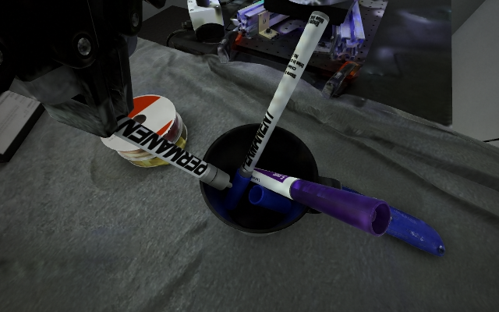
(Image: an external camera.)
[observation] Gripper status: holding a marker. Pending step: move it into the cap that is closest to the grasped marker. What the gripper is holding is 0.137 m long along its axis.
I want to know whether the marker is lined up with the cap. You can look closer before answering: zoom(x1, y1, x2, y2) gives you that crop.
zoom(150, 100, 280, 230)
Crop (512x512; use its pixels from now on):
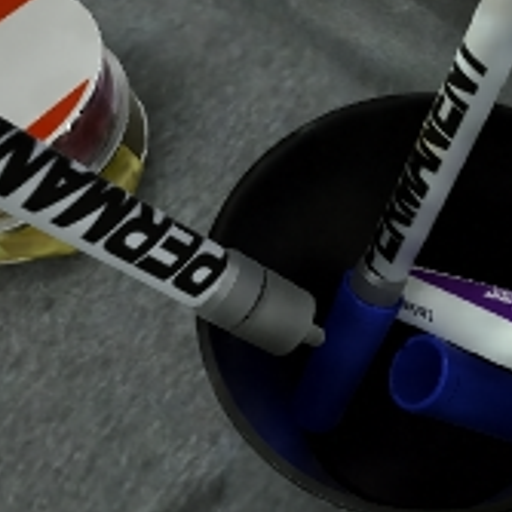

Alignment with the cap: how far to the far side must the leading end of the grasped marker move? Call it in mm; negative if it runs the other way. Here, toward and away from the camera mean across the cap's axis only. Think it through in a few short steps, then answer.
Leading end at (322, 340), cap at (416, 371)
Gap along the axis ≈ 26.1 mm
Pushed straight in, it lands at (411, 375)
Its miss has a component of 3.6 px to the far side
Scale that way ≈ 3.28 px/mm
Offset = 3.6 / 3.28 = 1.1 mm
So: -1.1

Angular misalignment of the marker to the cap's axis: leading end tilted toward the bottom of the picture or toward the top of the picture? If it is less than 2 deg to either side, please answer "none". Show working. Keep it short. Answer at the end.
Leading end at (322, 340)
50 mm back along its center line: (79, 206)
If it were straight, that would be at (65, 240)
The difference has a component of 37.8 px toward the top of the picture
At about 6.9 px/mm, that's 37.8 / 6.9 = 5.5 mm
Its rear end leans asin(5.5 / 50) = 6° that way, so its leading end points toward the bottom of the picture
So: Down

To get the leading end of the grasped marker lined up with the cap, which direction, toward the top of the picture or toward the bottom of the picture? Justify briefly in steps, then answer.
Leading end at (322, 340), cap at (416, 371)
Gap along the axis ≈ 26.1 mm
Pushed straight in, it lands at (411, 375)
Its miss has a component of 5.4 px toward the bottom of the picture
Scale that way ≈ 4.68 px/mm
Offset = 5.4 / 4.68 = 1.2 mm
So: Up

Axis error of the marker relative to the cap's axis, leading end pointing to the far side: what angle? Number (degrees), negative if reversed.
-4
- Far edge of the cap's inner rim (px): (395, 363)
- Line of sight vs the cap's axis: 44 deg
